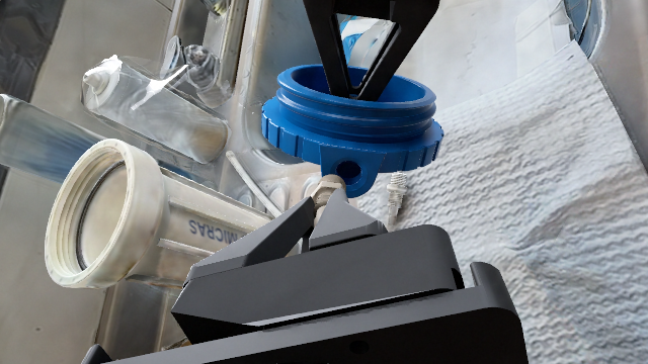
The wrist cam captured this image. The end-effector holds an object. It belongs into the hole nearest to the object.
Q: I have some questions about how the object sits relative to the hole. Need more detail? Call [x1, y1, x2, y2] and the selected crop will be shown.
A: [270, 110, 390, 230]
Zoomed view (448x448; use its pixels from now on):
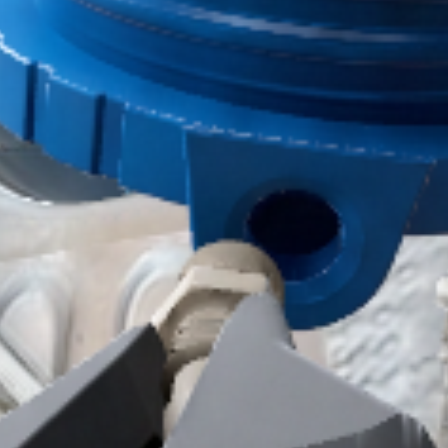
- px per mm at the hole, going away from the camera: 6.7
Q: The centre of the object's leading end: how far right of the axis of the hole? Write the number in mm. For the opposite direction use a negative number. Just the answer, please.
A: -7.6
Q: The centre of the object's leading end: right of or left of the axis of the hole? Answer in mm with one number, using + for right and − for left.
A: -7.6
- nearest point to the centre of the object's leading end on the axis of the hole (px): (290, 317)
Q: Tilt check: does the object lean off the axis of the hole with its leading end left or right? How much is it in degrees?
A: right, 2°
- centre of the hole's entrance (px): (293, 241)
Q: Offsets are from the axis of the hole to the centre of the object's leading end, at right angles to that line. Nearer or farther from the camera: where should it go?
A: farther
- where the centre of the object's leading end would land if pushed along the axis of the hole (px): (239, 216)
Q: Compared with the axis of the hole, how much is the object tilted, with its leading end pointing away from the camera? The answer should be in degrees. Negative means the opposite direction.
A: +4
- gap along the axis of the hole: 22.5 mm
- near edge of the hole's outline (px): (298, 183)
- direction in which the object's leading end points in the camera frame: [0.10, -0.36, 0.93]
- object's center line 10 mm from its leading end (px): (224, 321)
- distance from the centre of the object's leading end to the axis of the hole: 8.2 mm
